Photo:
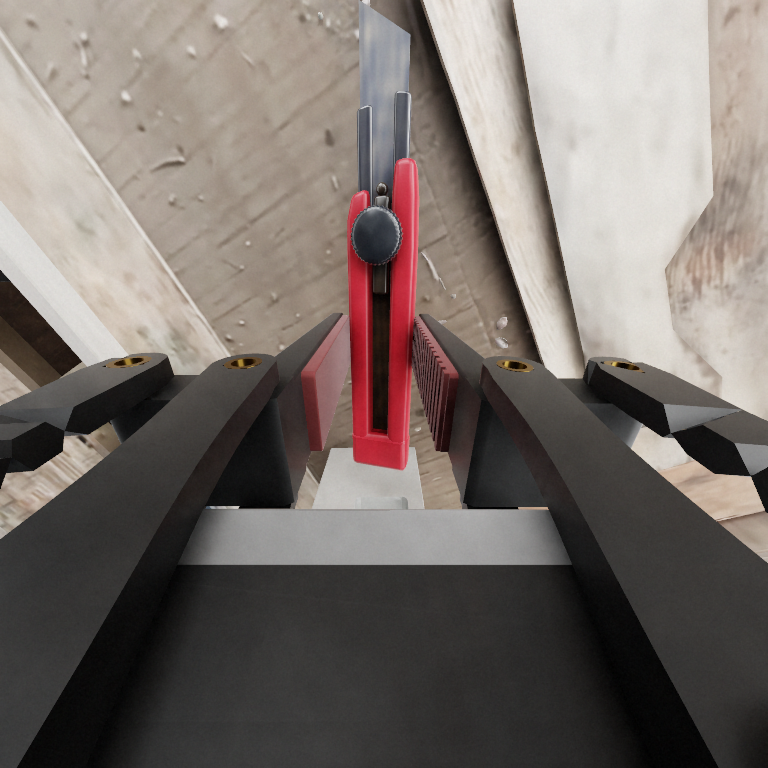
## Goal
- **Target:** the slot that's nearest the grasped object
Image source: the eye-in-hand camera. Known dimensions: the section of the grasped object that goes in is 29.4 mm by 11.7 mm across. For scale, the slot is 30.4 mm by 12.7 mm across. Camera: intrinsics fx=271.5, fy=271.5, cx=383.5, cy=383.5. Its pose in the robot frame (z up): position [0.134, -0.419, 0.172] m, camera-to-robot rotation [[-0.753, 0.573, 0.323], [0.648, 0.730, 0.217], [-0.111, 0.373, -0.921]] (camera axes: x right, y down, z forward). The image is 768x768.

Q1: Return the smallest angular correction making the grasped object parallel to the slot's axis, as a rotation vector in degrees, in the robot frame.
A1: [-1, 1, 1]
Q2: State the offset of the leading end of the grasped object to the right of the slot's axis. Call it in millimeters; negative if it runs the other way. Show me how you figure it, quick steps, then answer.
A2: Leading end at (380, 462), slot at (381, 505)
Gap along the axis ≈ 25.6 mm
Pushed straight in, it lands at (381, 498)
Its miss has a component of 0.6 px right
Scale that way ≈ 1.75 px/mm
Offset = 0.6 / 1.75 = 0.3 mm
Answer: 0.3
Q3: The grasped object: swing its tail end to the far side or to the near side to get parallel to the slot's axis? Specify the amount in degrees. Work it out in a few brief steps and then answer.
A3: Leading end at (380, 462)
50 mm back along its center line: (381, 375)
If it were straight, that would be at (378, 376)
The difference has a component of 1.1 px to the far side
At about 0.72 px/mm, that's 1.1 / 0.72 = 1.5 mm
Its tail end leans asin(1.5 / 50) = 2° that way, so its leading end points to the near side
Answer: 2° to the near side
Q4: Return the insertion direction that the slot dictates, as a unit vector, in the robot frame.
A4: [0.64, 0.77, 0.00]
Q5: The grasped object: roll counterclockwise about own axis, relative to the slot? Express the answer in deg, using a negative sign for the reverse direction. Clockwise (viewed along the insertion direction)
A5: -15
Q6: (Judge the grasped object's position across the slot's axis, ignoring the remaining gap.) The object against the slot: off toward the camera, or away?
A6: away
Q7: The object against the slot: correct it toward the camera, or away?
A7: toward the camera
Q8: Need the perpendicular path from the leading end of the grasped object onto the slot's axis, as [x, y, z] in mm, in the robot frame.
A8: [-0.2, 0.2, 4.8]
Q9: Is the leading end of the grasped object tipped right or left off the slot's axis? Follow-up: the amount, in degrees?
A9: 2° left
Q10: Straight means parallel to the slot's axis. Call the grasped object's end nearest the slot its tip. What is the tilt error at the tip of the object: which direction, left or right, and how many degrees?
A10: Left, 2°
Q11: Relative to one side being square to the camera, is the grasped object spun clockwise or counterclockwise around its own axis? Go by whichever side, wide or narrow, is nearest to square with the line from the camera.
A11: Clockwise
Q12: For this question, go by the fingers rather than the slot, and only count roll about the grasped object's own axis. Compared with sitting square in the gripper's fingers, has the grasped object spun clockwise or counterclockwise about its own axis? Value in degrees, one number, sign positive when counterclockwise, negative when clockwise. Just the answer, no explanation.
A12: -16
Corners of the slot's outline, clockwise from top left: (355, 496), (407, 496), (409, 514), (352, 514)
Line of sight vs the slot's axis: 44°
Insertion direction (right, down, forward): [0.02, 0.93, 0.37]
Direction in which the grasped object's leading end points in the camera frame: [-0.01, 0.94, 0.34]
